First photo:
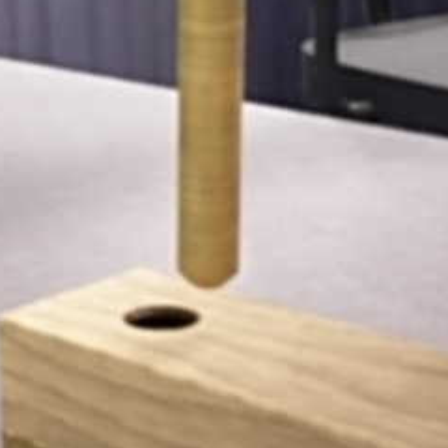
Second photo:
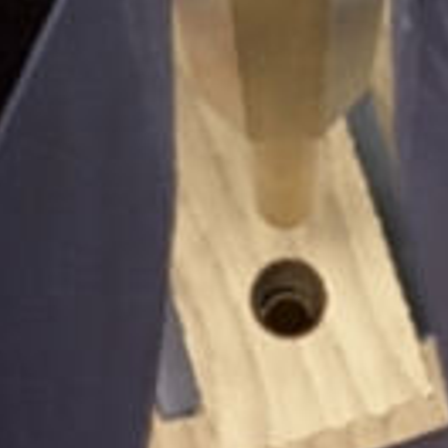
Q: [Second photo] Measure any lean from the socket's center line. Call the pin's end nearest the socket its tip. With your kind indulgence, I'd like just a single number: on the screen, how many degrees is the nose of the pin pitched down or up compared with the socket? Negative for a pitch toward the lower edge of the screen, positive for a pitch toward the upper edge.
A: -4.2°
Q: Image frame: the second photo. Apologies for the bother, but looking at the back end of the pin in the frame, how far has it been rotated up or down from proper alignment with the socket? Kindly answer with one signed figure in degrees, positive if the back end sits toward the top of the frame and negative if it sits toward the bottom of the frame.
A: +4.2°
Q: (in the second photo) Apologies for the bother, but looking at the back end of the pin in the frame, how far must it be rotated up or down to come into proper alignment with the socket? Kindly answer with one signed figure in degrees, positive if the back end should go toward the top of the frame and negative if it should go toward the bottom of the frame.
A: -4.2°
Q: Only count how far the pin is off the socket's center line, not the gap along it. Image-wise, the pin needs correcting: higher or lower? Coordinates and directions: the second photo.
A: Lower
